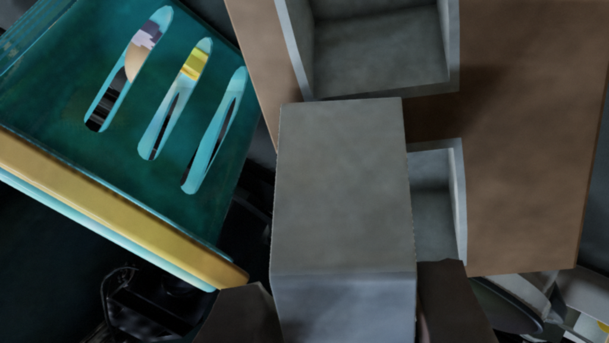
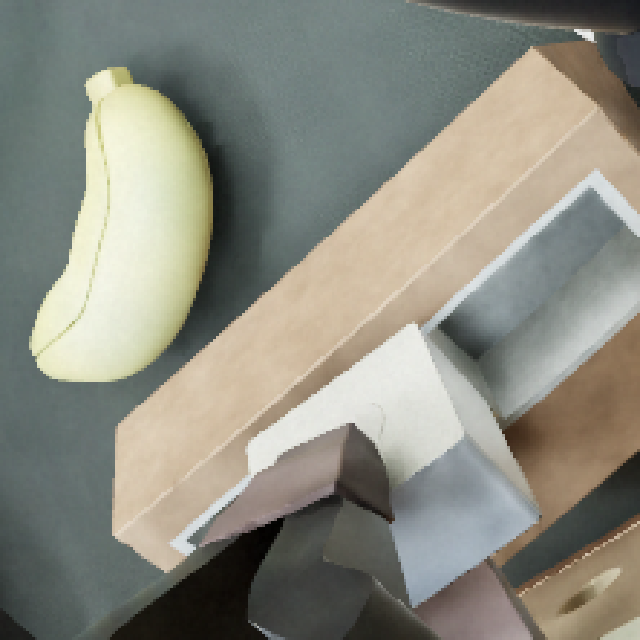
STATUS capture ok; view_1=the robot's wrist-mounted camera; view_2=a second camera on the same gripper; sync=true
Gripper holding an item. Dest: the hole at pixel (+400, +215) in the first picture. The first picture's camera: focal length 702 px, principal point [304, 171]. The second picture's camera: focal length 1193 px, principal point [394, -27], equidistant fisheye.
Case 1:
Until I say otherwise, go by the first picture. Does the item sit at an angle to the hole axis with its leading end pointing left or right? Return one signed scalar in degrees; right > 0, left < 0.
0
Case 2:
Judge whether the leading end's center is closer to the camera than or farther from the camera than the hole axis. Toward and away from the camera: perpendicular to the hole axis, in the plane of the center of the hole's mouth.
closer
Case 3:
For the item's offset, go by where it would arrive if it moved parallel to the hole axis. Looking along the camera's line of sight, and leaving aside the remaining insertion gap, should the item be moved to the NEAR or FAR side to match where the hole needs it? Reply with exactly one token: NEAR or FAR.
FAR
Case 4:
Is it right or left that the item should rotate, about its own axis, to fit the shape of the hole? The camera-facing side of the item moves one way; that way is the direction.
left
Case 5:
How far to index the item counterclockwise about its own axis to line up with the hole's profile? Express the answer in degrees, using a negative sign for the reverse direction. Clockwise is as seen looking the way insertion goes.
5
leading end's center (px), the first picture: [346, 165]
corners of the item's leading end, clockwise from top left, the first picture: [280, 99], [401, 92], [400, 219], [302, 223]
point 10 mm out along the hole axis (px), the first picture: [403, 253]
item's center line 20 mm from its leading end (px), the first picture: [347, 250]
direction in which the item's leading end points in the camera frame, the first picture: [0.03, -0.76, 0.65]
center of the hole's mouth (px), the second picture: [309, 512]
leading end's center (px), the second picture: [365, 421]
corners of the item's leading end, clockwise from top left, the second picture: [245, 443], [414, 320], [484, 396], [320, 514]
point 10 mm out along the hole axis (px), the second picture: [316, 544]
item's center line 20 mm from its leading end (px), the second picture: [386, 485]
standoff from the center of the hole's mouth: 2.7 mm
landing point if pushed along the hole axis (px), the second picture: [363, 413]
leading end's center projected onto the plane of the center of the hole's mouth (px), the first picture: [345, 154]
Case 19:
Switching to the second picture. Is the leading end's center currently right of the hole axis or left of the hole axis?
right
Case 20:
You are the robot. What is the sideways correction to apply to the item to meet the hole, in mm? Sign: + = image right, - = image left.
-13.9 mm
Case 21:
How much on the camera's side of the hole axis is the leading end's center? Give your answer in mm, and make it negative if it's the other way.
19.0
